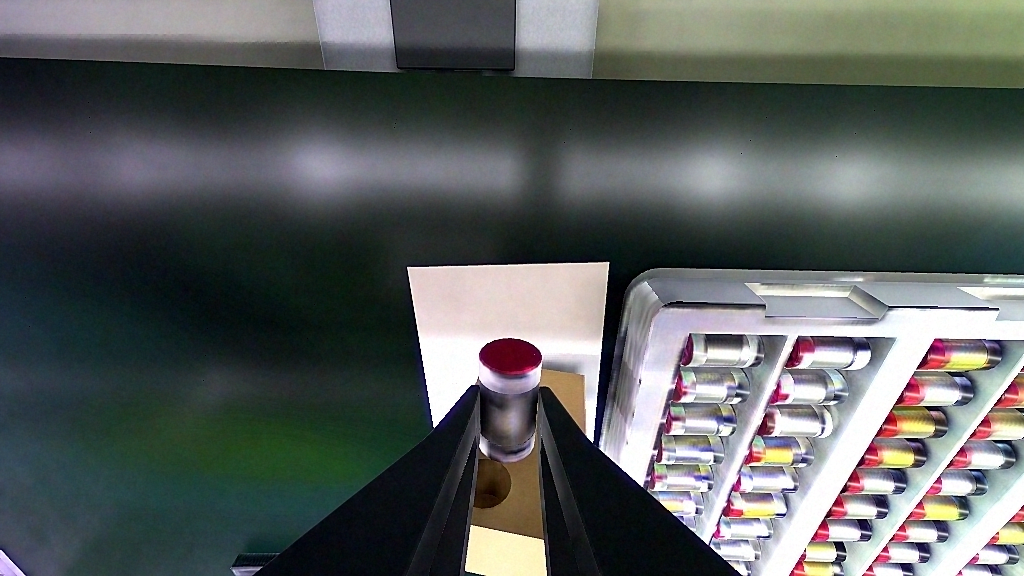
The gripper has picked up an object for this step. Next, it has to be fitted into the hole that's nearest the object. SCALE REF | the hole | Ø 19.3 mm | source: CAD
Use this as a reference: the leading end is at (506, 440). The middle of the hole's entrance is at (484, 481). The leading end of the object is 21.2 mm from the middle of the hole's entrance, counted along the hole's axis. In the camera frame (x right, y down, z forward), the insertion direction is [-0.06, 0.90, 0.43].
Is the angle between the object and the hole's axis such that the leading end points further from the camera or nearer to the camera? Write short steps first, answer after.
Leading end at (506, 440)
30 mm back along its center line: (510, 364)
If it were straight, that would be at (511, 367)
The difference has a component of 2.9 px further from the camera
At about 2.09 px/mm, that's 2.9 / 2.09 = 1.4 mm
Its tail end leans asin(1.4 / 30) = 3° that way, so its leading end points nearer to the camera
Final answer: Nearer

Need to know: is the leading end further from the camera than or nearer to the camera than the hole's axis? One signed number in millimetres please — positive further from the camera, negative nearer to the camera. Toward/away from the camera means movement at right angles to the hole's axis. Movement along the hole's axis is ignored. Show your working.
Leading end at (506, 440), hole at (484, 481)
Gap along the axis ≈ 21.2 mm
Pushed straight in, it lands at (502, 483)
Its miss has a component of 0.3 px nearer to the camera
Scale that way ≈ 2.57 px/mm
Offset = 0.3 / 2.57 = 0.1 mm
Final answer: -0.1

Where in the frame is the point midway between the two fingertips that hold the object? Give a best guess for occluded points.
(509, 400)

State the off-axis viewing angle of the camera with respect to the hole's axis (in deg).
36°
